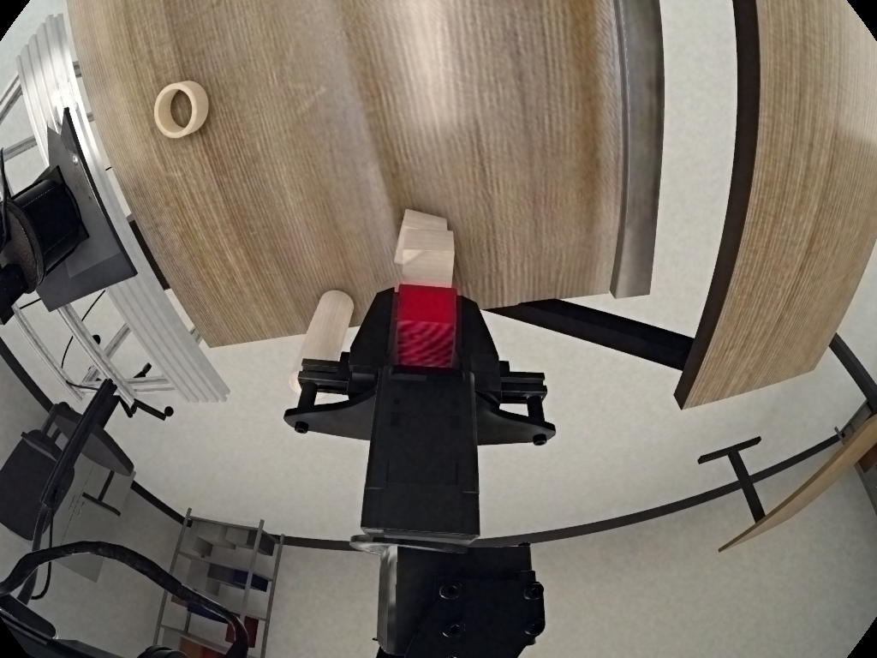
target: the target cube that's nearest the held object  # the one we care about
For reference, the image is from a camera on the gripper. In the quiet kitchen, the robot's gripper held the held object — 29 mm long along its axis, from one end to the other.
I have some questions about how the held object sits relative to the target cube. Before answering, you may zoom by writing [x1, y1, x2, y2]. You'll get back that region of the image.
[340, 230, 490, 380]
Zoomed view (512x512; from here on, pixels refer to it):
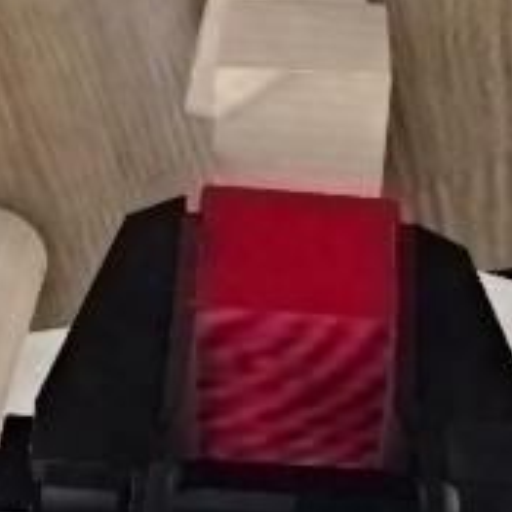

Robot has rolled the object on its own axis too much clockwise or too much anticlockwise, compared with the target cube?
clockwise

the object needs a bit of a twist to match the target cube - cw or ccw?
ccw

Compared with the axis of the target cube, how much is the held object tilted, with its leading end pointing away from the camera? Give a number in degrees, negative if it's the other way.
4

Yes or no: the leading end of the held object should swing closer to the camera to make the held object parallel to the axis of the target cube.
yes

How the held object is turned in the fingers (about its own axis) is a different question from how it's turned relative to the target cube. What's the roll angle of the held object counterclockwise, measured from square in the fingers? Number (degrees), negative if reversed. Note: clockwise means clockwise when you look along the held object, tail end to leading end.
-1
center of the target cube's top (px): [299, 146]
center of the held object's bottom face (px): [293, 274]
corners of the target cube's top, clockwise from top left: [212, 67], [393, 75], [379, 220], [212, 212]
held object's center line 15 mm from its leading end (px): [291, 334]
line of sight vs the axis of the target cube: 31°
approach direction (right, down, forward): [0.00, -0.64, 0.76]
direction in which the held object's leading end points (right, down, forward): [-0.01, -0.60, 0.80]
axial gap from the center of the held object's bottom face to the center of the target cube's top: 37 mm
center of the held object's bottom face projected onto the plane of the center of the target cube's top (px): [299, 145]
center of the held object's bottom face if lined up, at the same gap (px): [293, 275]
